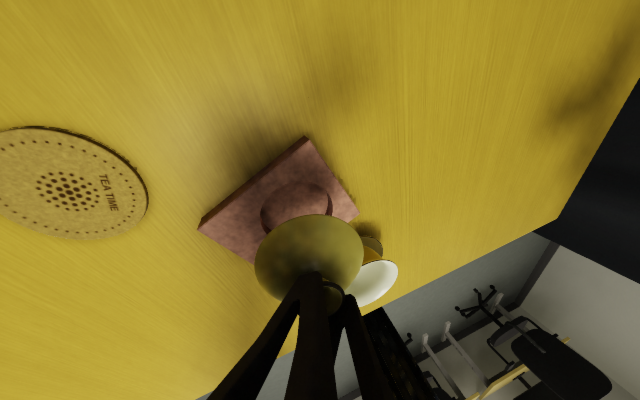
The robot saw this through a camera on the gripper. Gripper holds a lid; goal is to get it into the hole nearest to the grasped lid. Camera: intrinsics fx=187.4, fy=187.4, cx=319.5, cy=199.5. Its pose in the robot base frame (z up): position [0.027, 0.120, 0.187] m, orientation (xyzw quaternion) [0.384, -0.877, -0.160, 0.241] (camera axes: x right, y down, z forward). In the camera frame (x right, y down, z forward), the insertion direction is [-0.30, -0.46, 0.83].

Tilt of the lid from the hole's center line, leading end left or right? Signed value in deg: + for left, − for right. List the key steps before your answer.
Leading end at [311, 262]
10 mm back along its center line: [313, 272]
If it were straight, that would be at [315, 273]
The difference has a component of 1.2 px left
At about 1.55 px/mm, that's 1.2 / 1.55 = 0.8 mm
Its rear end leans asin(0.8 / 10) = 5° that way, so its leading end points right
Final answer: -5
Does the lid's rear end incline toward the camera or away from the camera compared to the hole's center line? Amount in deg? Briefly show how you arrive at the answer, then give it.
If it were straight, the lid would be seen about 49° from end-on
It's seen about 41° from end-on
Its rear end leans 49 - 41 = 8° toward the camera, so its leading end points away from the camera
Final answer: 8 degrees toward
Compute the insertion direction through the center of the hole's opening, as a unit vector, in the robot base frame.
[0.00, 0.00, -1.00]
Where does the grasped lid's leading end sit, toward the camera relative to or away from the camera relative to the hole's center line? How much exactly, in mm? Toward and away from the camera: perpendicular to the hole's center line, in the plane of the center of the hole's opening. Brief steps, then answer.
Leading end at [311, 262], hole at [298, 215]
Gap along the axis ≈ 77.3 mm
Pushed straight in, it lands at [292, 207]
Its miss has a component of 9.6 px toward the camera
Scale that way ≈ 0.79 px/mm
Offset = 9.6 / 0.79 = 12.2 mm
Final answer: 12.2 mm toward
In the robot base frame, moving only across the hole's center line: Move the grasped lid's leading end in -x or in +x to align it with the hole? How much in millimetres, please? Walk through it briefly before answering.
Move right ≈ 3.5 mm, along [-0.42, -0.91, 0.00]
Move away from the camera ≈ 12.2 mm, along [-0.91, 0.42, 0.00]
x: 3.5 × -0.42 + 12.2 × -0.91 = -12.6 mm
Final answer: 12.6 mm -x
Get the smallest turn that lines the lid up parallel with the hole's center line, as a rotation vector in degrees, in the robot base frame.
[1, -9, 0]
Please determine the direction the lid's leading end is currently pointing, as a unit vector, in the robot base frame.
[-0.16, -0.01, -0.99]
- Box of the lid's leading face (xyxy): [254, 213, 362, 302]
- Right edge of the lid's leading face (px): [362, 244]
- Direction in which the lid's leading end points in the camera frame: [-0.19, -0.37, 0.91]
